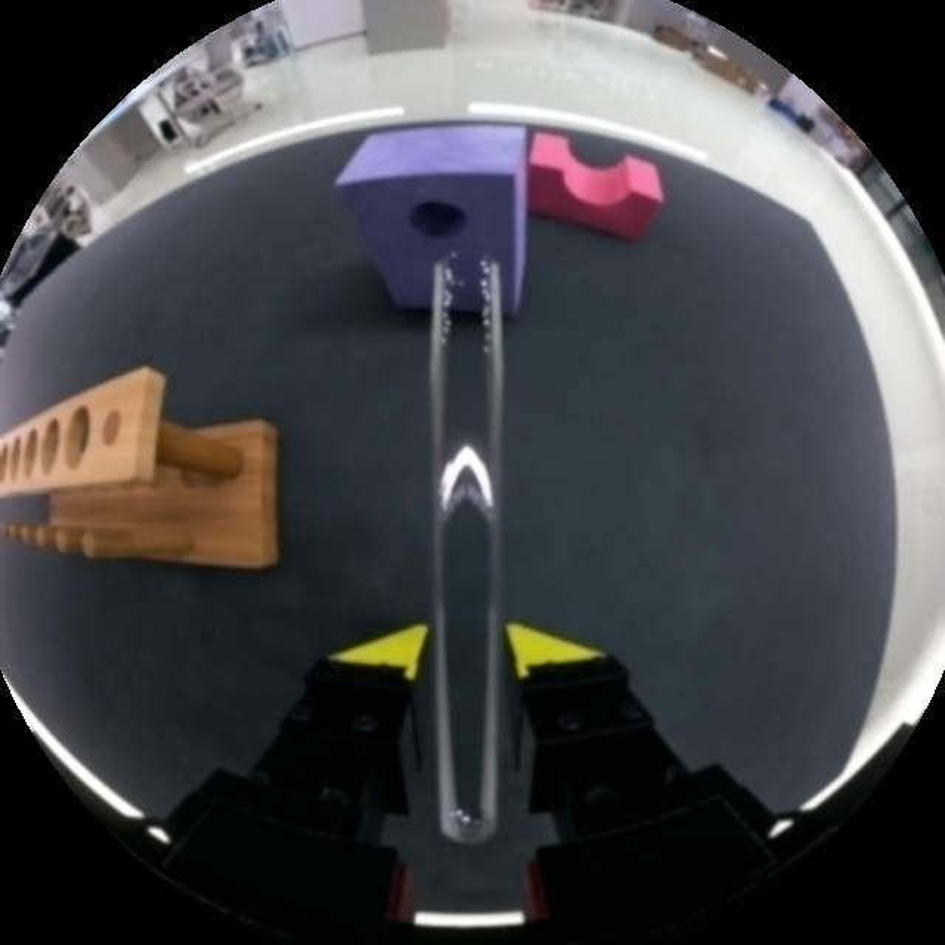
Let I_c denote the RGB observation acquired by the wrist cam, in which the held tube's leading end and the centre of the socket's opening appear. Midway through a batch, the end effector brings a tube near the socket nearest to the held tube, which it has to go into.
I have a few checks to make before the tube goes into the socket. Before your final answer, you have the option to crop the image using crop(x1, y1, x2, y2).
crop(270, 70, 690, 490)
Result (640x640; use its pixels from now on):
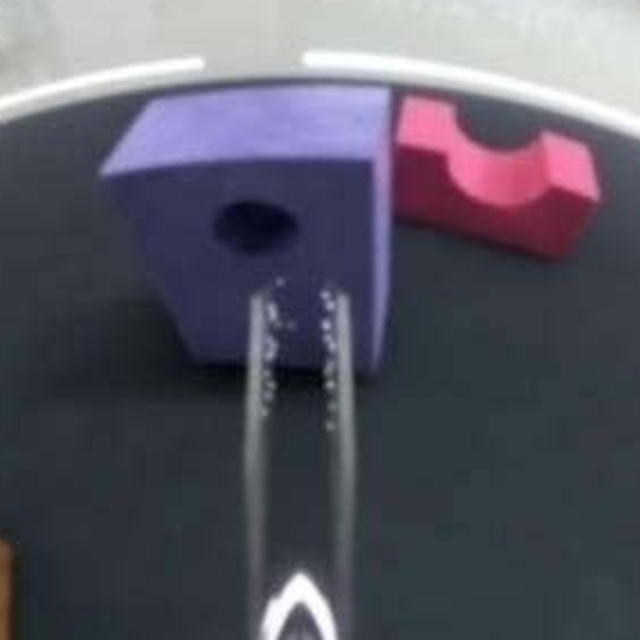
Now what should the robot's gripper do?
Swing the tube's back end 10° to the left, pivoting on its leading end. Move the tube 14.5 mm to the left and 2.8 mm toward the viewer. Then guide it straight in.
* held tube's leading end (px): (300, 302)
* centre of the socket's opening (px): (255, 229)
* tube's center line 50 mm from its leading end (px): (299, 511)
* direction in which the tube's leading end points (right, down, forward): [0.00, -0.99, 0.13]
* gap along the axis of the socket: 17.0 mm
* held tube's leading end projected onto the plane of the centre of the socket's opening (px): (313, 252)
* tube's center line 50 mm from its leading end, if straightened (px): (252, 507)
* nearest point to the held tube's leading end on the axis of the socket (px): (238, 278)
